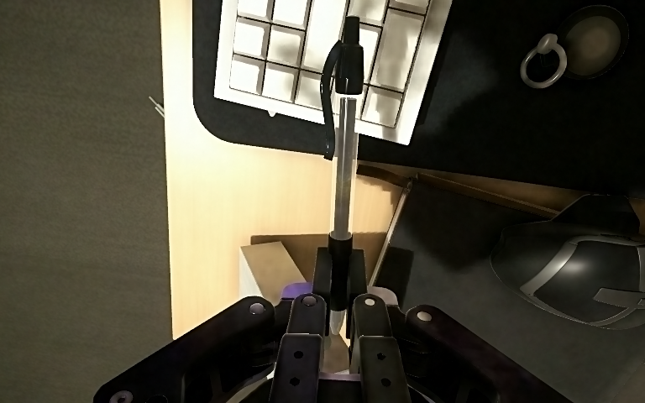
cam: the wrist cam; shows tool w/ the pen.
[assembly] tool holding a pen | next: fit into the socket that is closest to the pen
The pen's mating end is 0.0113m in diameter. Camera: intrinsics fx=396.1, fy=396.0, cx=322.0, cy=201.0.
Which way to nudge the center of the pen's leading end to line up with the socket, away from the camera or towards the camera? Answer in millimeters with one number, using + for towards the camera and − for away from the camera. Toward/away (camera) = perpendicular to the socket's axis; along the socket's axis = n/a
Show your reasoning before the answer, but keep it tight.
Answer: Leading end at (335, 332), socket at (315, 340)
Gap along the axis ≈ 8.7 mm
Pushed straight in, it lands at (333, 345)
Its miss has a component of 2.5 px towards the camera
Scale that way ≈ 1.43 px/mm
Offset = 2.5 / 1.43 = 1.7 mm
=> -1.7
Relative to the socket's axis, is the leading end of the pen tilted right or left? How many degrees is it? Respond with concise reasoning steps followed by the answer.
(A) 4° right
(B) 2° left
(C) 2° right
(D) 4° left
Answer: Leading end at (335, 332)
50 mm back along its center line: (340, 244)
If it were straight, that would be at (347, 245)
The difference has a component of 7.4 px left
At about 2.24 px/mm, that's 7.4 / 2.24 = 3.3 mm
Its back end leans asin(3.3 / 50) = 4° that way, so its leading end points right
=> A
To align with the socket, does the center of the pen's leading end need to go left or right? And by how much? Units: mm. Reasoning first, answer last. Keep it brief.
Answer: Leading end at (335, 332), socket at (315, 340)
Gap along the axis ≈ 8.7 mm
Pushed straight in, it lands at (333, 345)
Its miss has a component of 18.7 px right
Scale that way ≈ 1.97 px/mm
Offset = 18.7 / 1.97 = 9.5 mm
=> Left, 9.5 mm
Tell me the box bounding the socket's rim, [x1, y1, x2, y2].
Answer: [299, 329, 331, 352]
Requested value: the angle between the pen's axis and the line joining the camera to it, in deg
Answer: 49°
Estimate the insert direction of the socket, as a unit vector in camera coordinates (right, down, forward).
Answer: [-0.09, 0.91, 0.40]
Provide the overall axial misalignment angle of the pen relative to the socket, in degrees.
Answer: 4°
